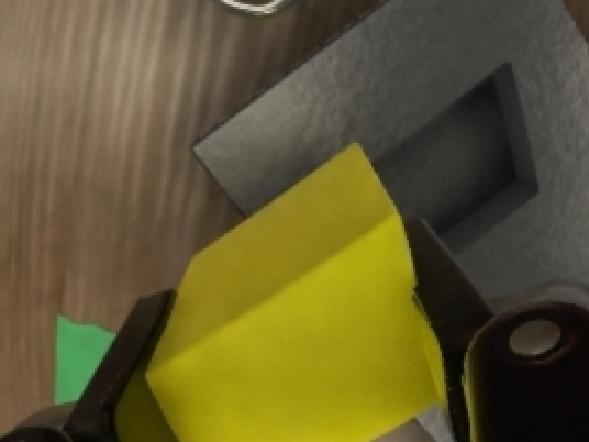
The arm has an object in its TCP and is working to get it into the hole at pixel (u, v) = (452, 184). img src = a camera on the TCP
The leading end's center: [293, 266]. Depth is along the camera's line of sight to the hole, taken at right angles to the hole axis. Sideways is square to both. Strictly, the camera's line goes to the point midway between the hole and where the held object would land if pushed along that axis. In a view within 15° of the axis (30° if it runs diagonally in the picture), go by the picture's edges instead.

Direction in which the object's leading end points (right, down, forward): [0.03, -0.19, 0.98]
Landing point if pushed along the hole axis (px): [294, 249]
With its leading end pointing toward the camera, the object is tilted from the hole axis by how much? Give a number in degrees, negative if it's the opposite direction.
+1
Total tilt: 1°
